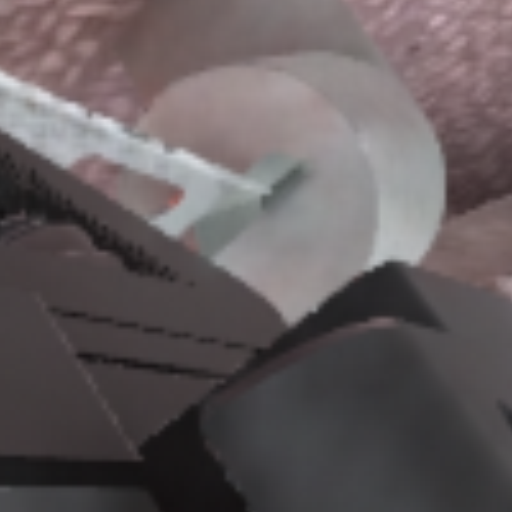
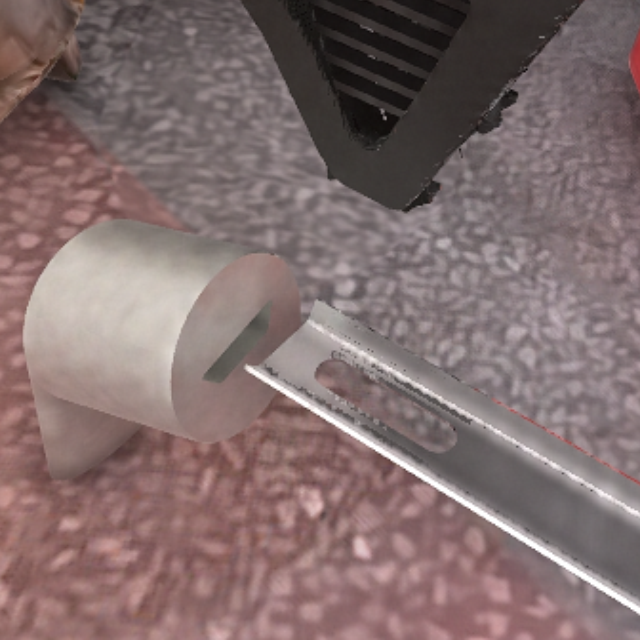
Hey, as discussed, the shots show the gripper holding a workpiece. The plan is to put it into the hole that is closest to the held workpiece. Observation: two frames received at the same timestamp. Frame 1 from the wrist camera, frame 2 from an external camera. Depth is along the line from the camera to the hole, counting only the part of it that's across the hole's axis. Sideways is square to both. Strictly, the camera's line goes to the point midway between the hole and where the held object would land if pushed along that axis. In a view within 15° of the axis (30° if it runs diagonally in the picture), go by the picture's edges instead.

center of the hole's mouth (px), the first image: [243, 201]
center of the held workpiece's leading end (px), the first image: [204, 226]
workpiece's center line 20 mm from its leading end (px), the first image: [146, 206]
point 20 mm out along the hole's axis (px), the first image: [192, 217]
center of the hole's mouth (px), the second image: [242, 346]
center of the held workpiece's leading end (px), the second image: [283, 338]
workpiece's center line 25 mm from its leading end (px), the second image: [381, 396]
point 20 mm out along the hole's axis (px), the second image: [325, 369]
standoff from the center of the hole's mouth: 7 mm
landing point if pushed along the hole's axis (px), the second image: [255, 330]
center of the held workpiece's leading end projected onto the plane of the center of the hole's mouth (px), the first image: [222, 221]
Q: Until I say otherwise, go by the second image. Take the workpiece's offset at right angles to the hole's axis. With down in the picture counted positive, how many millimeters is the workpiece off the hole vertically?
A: -4 mm
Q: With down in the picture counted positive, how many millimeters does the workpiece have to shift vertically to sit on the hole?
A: 4 mm
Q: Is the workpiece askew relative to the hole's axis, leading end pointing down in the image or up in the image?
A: up
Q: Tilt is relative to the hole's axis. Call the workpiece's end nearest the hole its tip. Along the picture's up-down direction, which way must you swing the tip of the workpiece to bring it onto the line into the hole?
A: Downward
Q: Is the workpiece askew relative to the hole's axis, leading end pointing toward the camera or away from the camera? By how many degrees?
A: 5° toward
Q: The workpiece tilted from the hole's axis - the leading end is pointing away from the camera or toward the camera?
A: toward
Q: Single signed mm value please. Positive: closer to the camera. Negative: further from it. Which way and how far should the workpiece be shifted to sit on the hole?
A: 3
